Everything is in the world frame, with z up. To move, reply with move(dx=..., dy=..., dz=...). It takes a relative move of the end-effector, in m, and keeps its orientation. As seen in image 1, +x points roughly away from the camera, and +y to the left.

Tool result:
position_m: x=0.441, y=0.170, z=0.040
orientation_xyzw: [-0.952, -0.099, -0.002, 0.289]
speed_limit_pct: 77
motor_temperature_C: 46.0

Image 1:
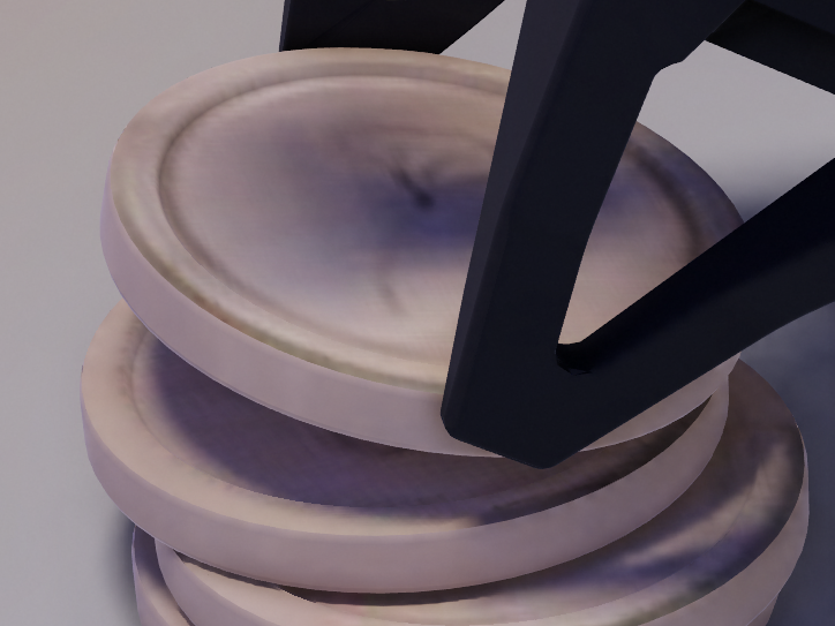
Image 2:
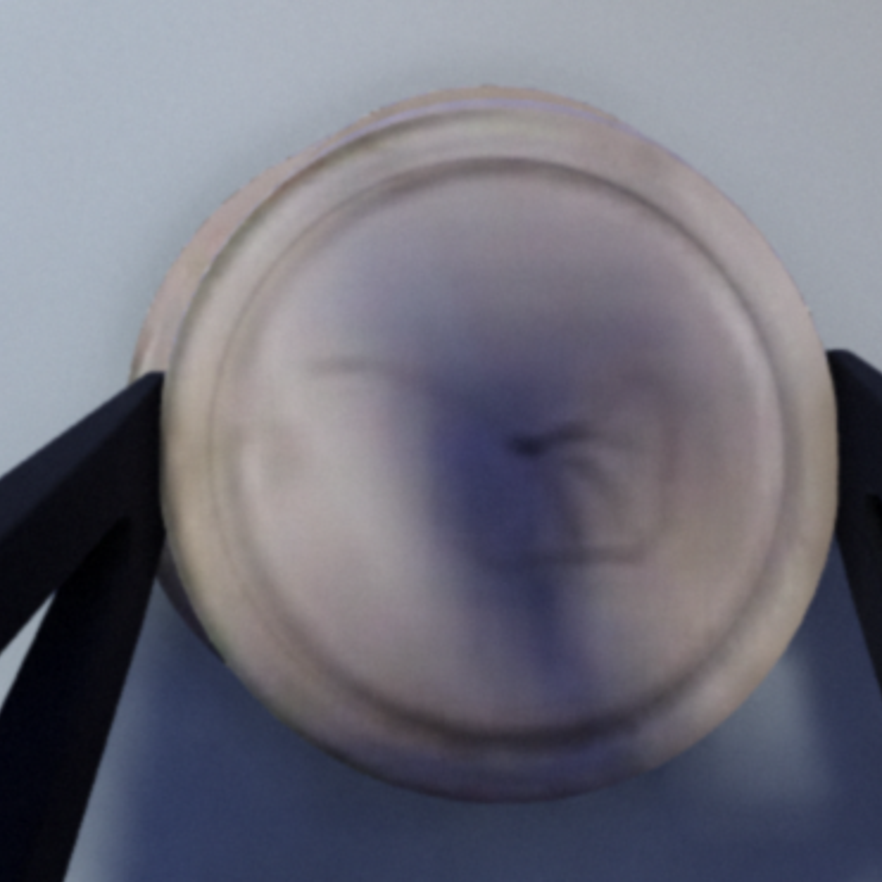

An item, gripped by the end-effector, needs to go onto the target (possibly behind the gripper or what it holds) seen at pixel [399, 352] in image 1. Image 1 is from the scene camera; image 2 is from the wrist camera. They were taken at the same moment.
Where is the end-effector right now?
x=0.441, y=0.170, z=0.040

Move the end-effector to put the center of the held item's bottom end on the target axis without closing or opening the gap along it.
move(dx=-0.001, dy=0.003, dz=0.000)
